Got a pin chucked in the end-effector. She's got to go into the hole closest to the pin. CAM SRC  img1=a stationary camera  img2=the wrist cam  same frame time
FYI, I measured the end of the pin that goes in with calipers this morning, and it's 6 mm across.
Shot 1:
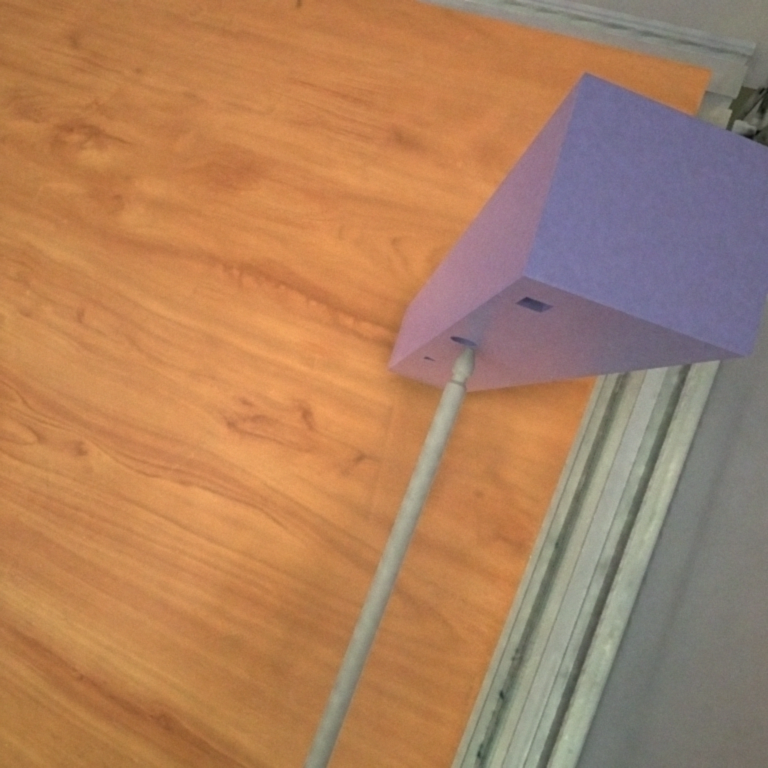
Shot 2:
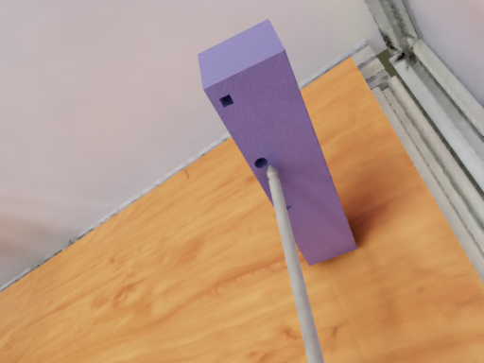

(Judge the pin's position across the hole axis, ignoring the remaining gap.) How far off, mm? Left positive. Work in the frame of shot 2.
-4.7 mm

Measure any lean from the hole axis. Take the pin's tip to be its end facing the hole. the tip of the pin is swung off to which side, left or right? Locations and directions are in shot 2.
right

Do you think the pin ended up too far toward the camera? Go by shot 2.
No

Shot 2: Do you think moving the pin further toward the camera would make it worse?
No

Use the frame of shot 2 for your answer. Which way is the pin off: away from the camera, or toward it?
away
